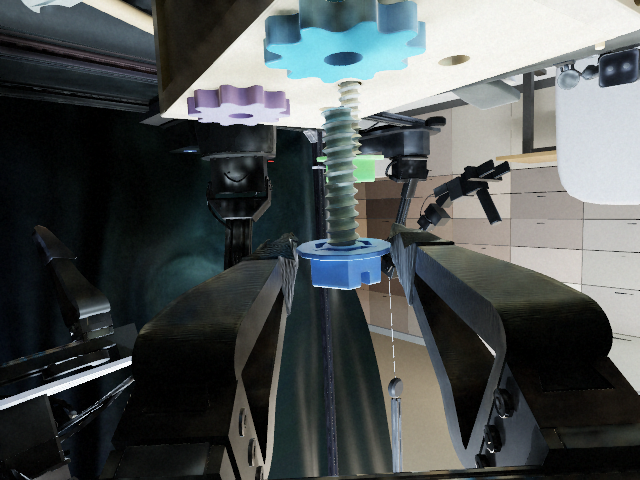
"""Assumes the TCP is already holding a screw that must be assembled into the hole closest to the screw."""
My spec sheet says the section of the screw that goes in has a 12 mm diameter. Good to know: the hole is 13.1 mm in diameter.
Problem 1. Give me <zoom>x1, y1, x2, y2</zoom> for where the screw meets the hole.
<zoom>200, 10, 460, 270</zoom>
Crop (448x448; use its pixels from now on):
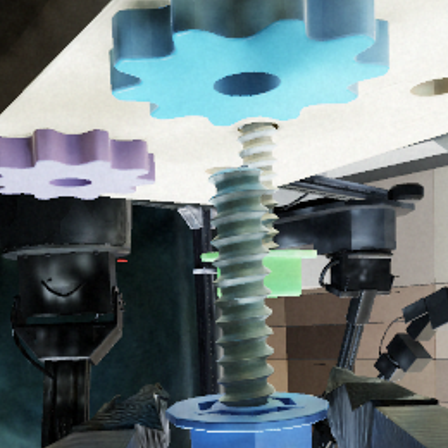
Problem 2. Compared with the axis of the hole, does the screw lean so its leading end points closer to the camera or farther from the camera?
closer
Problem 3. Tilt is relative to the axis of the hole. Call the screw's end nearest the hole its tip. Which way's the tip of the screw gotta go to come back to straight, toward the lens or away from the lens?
Away
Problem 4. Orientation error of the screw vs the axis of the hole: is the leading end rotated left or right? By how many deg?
0 degrees
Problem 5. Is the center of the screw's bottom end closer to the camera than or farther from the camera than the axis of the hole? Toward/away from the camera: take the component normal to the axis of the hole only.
closer
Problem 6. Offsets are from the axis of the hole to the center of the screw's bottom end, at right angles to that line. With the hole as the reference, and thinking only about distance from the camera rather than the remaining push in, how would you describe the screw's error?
Closer to the camera than the target
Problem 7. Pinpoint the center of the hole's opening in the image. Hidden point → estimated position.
(246, 85)
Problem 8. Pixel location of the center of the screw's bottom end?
(234, 171)
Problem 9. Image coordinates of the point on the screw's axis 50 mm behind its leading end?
(245, 420)
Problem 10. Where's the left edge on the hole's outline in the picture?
(213, 87)
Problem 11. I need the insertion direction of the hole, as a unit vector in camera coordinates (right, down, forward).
[-0.05, -0.99, -0.11]
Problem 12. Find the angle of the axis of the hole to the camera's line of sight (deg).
71 degrees
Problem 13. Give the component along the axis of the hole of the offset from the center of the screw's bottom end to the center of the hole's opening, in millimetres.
16.7 mm
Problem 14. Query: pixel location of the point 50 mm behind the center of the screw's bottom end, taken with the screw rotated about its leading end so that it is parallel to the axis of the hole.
(245, 422)
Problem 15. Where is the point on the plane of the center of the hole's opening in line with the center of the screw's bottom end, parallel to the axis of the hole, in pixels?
(231, 82)
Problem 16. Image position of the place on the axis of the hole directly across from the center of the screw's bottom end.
(250, 172)
